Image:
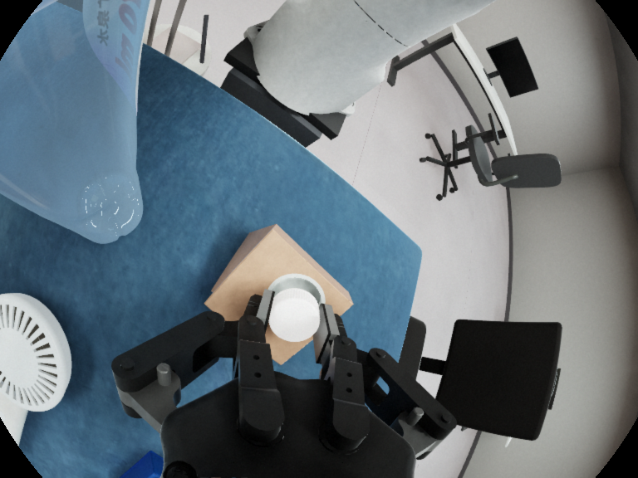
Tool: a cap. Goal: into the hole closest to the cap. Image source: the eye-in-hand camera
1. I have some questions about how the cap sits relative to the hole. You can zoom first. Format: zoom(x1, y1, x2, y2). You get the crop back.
zoom(240, 260, 350, 370)
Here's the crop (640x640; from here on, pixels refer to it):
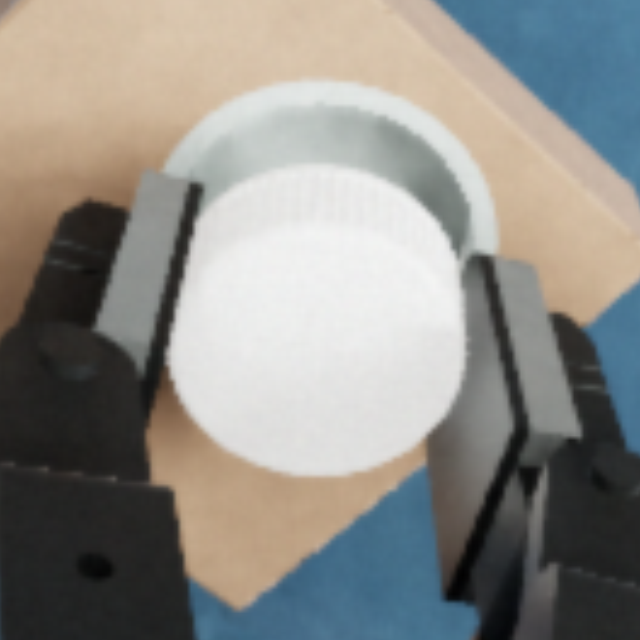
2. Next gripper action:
It's lined up and straight, so push it straight in.
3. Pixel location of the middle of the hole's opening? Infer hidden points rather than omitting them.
[322, 243]
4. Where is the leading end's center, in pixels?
[317, 294]
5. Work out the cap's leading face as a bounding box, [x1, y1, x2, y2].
[174, 163, 460, 414]
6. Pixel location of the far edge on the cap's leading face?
[308, 414]
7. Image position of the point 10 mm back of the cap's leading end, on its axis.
[316, 336]
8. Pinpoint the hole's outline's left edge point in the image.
[171, 229]
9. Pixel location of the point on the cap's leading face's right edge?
[459, 303]
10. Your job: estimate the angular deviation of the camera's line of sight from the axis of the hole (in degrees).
26
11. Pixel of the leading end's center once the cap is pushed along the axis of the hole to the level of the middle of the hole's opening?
[322, 230]
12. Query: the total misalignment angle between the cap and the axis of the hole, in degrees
2
